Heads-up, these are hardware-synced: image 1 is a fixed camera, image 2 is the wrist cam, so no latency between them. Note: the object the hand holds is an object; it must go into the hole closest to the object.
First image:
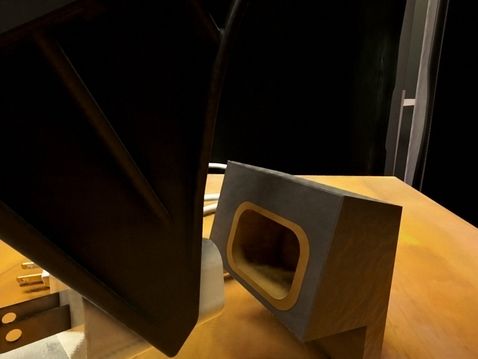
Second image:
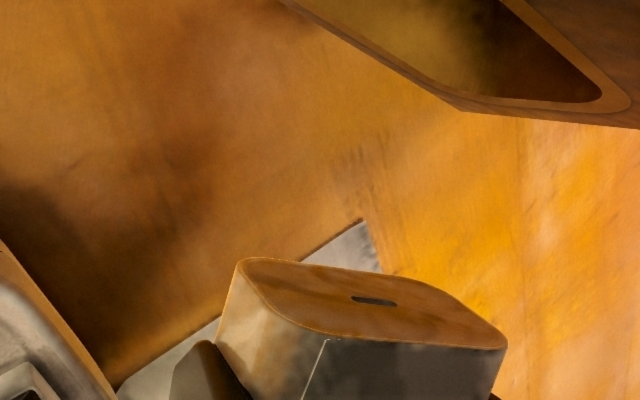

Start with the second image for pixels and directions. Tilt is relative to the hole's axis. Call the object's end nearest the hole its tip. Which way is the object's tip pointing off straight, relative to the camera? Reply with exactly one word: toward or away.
toward
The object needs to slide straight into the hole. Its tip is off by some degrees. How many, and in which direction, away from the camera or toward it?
14 degrees, toward the camera.
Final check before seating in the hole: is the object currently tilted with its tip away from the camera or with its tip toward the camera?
It is tilted with its tip 14° toward the camera.
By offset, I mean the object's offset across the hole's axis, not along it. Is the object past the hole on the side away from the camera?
Yes
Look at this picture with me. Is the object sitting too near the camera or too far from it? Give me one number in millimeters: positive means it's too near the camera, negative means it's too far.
-8.1 mm
